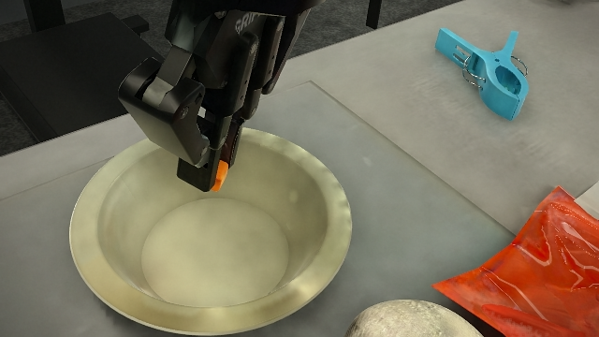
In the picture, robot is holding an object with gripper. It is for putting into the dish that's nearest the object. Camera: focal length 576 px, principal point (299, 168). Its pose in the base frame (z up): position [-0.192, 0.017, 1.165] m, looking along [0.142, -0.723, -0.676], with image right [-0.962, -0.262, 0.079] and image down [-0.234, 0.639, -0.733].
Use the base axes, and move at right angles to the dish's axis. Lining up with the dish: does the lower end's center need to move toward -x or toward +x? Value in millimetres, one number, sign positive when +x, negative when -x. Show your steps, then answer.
Move to the right ≈ 4.0 mm, along [-0.92, -0.39, 0.00]
Move away from the viewer ≈ -17.5 mm, along [0.39, -0.92, 0.00]
x: 4.0 × -0.92 + -17.5 × 0.39 = -10.5 mm
Final answer: -10.5
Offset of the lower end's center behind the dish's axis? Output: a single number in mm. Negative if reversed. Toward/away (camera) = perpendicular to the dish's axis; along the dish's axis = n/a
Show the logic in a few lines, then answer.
Lower end at (206, 178), dish at (214, 210)
Gap along the axis ≈ 8.9 mm
Pushed straight in, it lands at (206, 189)
Its miss has a component of 21.5 px away from the viewer
Scale that way ≈ 1.23 px/mm
Offset = 21.5 / 1.23 = 17.5 mm
Final answer: +17.5
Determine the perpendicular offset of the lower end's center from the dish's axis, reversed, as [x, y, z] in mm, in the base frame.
[-10.6, 14.5, 0.0]
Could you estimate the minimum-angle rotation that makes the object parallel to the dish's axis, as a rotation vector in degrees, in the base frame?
[0, 5, 0]
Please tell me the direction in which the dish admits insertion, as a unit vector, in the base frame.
[0.00, 0.00, -1.00]
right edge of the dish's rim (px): (325, 205)
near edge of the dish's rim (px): (218, 306)
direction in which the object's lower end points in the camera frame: [-0.16, 0.72, 0.68]
